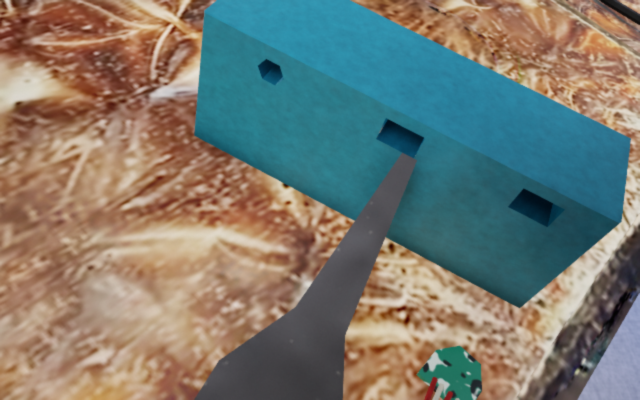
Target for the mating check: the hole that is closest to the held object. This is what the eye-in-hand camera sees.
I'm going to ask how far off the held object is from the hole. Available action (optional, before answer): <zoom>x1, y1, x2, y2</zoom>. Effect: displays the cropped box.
<zoom>340, 80, 500, 240</zoom>
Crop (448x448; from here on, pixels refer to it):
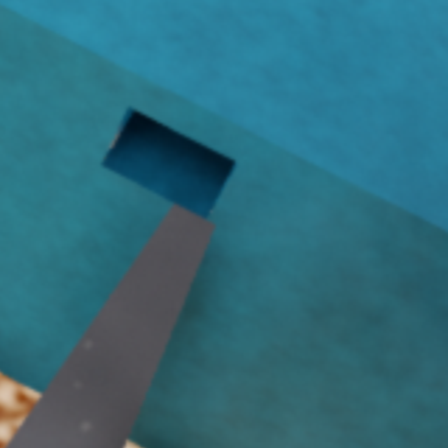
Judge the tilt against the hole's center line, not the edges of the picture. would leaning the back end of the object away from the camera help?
no
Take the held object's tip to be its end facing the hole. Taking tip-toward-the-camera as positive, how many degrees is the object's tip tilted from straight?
5 degrees
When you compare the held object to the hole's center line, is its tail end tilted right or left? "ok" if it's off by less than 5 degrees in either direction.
ok
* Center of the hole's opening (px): [168, 164]
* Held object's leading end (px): [185, 231]
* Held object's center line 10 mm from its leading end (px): [142, 311]
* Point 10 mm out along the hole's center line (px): [130, 232]
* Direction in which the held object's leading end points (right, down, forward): [0.45, -0.71, 0.55]
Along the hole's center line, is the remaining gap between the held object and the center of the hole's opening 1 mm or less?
No
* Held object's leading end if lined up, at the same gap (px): [142, 211]
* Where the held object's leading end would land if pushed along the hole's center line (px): [210, 183]
